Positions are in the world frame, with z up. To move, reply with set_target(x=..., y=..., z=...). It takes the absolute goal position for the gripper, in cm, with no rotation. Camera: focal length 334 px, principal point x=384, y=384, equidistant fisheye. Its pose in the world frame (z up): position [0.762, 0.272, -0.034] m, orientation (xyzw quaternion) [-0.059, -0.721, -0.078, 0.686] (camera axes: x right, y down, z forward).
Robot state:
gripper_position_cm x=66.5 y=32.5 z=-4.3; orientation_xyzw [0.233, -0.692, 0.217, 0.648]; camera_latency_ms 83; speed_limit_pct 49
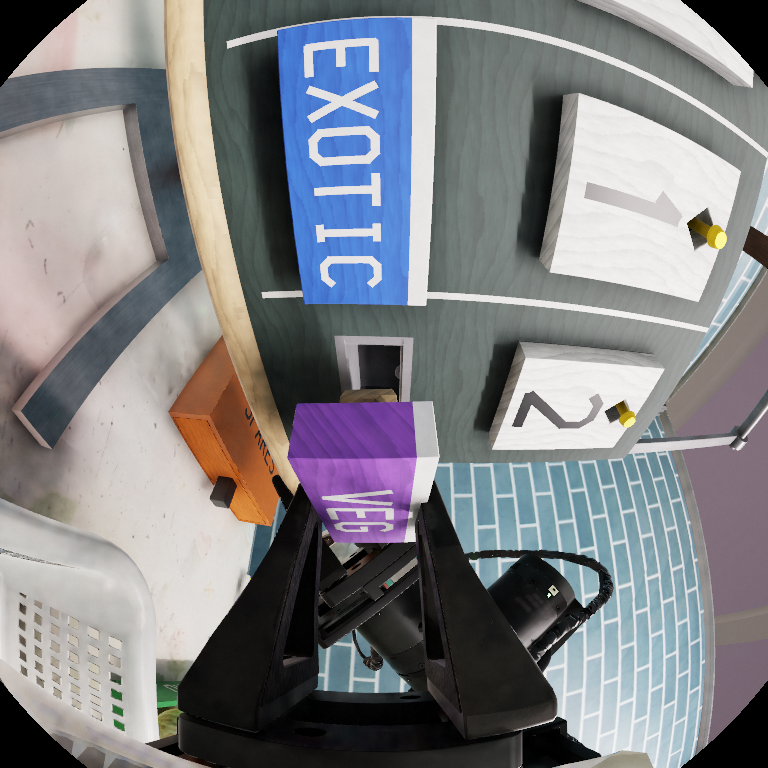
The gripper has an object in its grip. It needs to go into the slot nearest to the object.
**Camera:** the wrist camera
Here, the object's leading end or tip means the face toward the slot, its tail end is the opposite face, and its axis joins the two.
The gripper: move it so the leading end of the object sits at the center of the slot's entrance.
set_target(x=65.2, y=31.5, z=-4.3)
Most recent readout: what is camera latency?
83 ms
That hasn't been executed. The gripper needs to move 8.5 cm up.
set_target(x=66.5, y=32.5, z=4.2)
